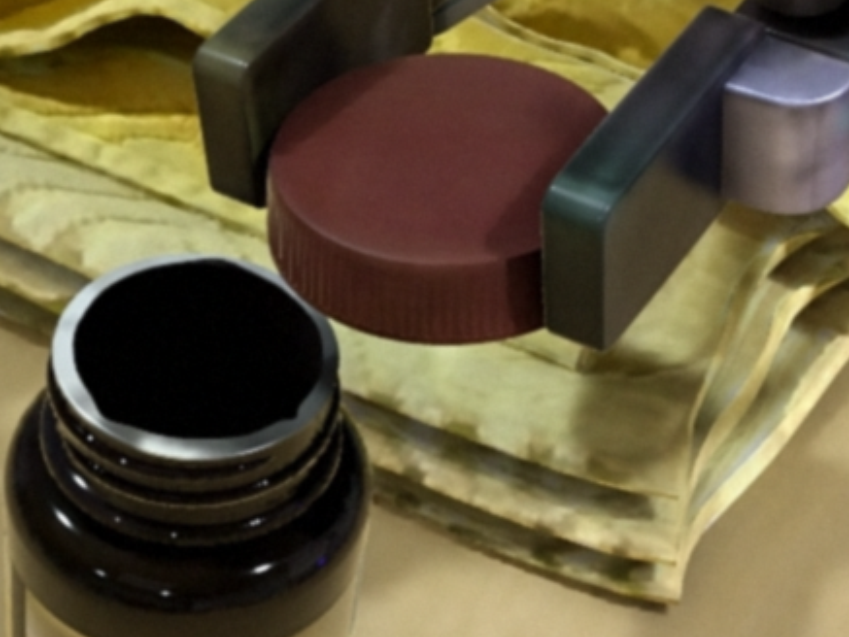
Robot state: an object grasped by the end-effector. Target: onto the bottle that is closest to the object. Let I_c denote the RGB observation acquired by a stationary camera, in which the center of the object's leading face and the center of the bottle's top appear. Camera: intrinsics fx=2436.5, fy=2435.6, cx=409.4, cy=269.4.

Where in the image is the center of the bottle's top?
(197, 349)
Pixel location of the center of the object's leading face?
(449, 227)
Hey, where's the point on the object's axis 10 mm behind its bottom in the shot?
(448, 157)
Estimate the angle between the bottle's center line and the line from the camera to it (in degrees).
45
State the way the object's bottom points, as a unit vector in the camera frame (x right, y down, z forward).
[0.02, 0.77, 0.63]
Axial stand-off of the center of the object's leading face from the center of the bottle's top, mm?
25.6 mm
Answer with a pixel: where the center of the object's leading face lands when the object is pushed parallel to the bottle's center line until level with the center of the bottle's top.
(425, 382)
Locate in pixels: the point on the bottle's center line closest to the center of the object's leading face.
(206, 193)
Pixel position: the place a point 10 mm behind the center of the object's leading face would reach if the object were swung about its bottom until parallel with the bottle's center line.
(459, 161)
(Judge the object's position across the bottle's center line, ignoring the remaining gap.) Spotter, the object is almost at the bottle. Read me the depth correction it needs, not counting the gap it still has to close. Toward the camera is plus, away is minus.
-1.4 mm
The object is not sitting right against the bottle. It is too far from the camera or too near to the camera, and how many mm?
Too near to the camera, by 1.4 mm.
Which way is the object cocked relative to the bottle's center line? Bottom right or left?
right
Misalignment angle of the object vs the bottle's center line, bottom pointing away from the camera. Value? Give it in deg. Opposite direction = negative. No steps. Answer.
-4
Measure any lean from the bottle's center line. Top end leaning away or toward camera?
away
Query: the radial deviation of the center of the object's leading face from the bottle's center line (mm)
28.1
